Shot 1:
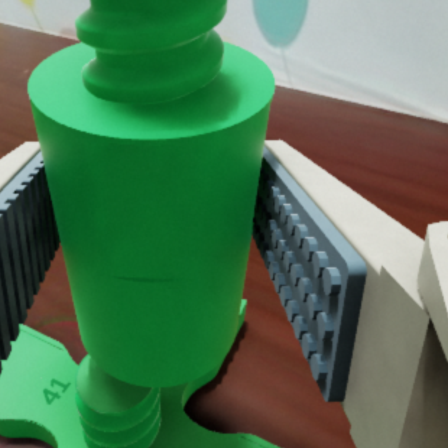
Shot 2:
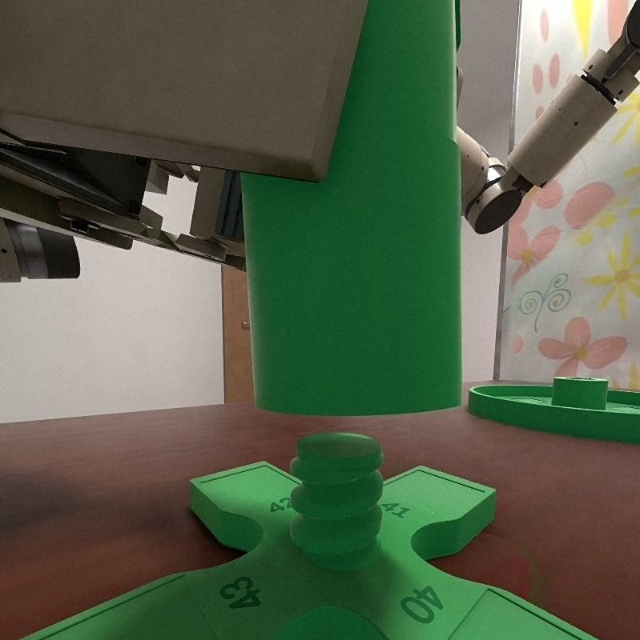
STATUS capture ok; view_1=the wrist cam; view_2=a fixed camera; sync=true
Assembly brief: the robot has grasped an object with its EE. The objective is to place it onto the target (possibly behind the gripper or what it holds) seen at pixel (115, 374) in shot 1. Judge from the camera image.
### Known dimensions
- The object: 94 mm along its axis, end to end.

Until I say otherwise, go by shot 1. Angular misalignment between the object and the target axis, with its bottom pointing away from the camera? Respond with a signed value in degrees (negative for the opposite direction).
3.3

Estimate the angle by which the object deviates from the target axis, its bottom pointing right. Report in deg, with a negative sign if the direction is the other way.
0.4

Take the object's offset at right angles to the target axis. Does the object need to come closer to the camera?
Yes.

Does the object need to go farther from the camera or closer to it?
Closer to the camera, by 7.5 mm.

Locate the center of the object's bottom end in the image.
[158, 314]

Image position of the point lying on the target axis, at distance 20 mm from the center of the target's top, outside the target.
[109, 327]

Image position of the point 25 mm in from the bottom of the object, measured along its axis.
[157, 247]

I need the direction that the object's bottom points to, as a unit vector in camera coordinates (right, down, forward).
[0.00, 0.76, 0.66]

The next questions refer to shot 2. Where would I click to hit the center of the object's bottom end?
[361, 396]

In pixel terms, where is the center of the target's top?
[338, 443]

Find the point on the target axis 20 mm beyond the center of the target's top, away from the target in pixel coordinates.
[339, 364]

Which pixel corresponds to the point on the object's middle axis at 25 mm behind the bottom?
[357, 269]

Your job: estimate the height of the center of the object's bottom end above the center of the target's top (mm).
14.1

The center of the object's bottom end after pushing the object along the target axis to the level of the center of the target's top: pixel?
[360, 463]

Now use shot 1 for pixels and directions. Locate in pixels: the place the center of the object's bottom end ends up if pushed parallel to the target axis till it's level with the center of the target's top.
[159, 347]

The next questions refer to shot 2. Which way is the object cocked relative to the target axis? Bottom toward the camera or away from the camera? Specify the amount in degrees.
1.0° toward
